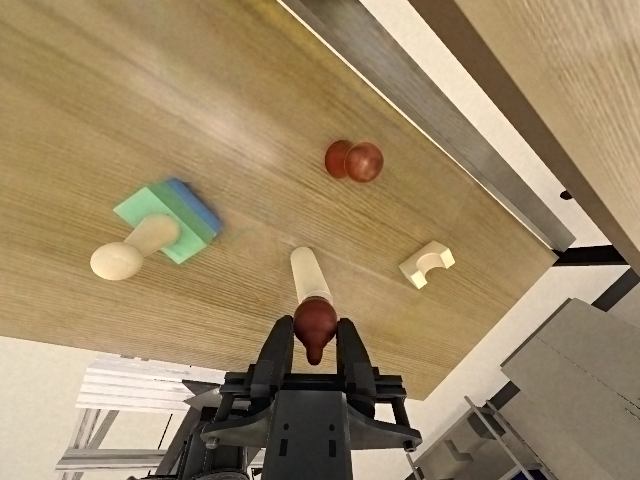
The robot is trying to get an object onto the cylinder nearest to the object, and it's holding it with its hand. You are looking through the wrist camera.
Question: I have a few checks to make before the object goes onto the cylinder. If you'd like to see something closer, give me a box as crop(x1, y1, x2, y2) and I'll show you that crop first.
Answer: crop(240, 230, 390, 380)
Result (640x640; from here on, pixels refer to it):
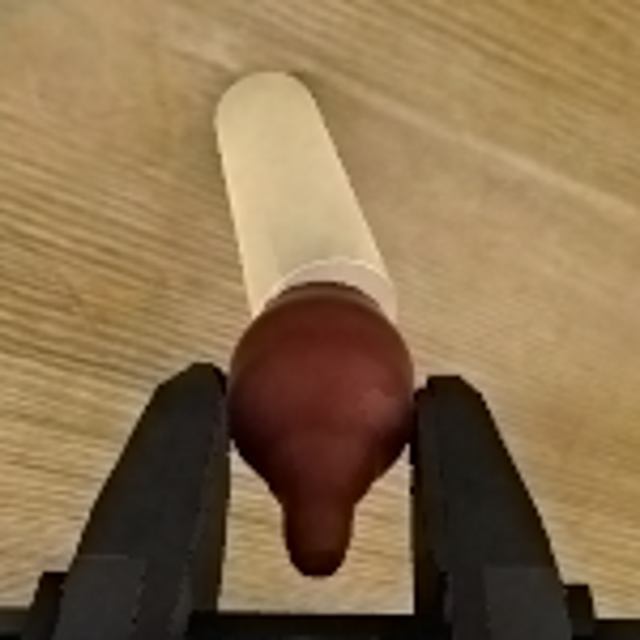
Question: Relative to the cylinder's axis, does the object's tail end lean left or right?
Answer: Left
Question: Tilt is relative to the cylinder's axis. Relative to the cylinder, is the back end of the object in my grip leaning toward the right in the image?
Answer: No
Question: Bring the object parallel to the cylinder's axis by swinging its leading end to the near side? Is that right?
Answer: Yes
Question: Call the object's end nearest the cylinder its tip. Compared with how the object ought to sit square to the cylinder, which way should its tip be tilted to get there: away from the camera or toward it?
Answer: Toward it
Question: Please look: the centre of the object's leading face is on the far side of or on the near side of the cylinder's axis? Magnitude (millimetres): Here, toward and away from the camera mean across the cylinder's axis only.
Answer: Near side, 8.5 mm
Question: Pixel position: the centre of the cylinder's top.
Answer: x=328, y=322
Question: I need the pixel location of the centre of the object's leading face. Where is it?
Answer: x=322, y=336
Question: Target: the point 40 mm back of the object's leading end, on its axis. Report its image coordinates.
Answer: x=317, y=531
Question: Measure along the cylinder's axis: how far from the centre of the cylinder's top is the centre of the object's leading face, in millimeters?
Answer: 12.4 mm
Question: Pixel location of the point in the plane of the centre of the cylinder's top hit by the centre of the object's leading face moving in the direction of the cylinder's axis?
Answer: x=310, y=293
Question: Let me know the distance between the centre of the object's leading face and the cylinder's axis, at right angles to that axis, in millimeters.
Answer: 8.7 mm
